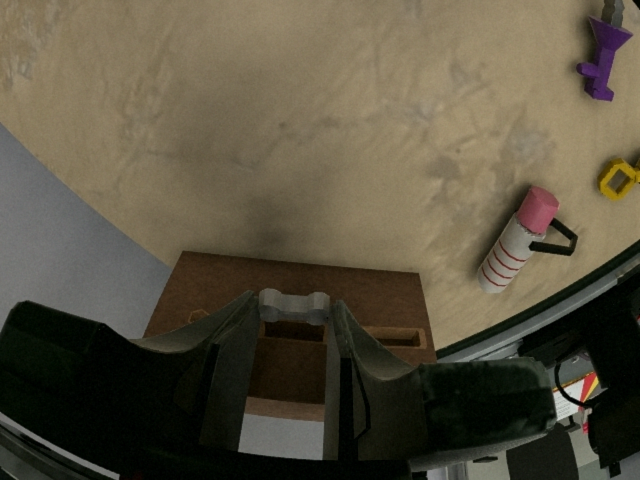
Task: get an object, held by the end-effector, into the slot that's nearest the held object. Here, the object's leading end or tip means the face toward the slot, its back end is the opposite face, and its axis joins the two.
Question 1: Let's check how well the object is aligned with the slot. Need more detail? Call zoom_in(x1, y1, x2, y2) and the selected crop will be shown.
zoom_in(220, 240, 350, 370)
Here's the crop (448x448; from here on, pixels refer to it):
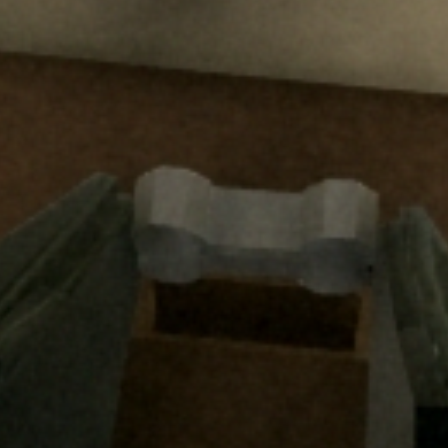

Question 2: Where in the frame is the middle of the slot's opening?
(253, 312)

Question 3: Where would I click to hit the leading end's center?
(254, 259)

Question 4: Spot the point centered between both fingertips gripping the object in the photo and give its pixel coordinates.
(256, 190)

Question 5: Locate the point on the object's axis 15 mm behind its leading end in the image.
(254, 211)

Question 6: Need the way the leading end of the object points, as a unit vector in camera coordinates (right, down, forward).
[-0.08, 0.62, 0.78]

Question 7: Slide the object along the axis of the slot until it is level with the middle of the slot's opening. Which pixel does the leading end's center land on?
(252, 314)

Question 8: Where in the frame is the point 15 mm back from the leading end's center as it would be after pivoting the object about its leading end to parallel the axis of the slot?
(256, 194)

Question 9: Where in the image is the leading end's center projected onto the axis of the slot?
(255, 257)

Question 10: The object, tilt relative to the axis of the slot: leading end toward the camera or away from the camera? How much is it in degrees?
away, 10.4 deg

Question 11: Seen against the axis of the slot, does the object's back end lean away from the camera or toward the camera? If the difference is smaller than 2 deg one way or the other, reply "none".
toward

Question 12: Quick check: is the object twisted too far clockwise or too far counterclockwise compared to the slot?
counterclockwise
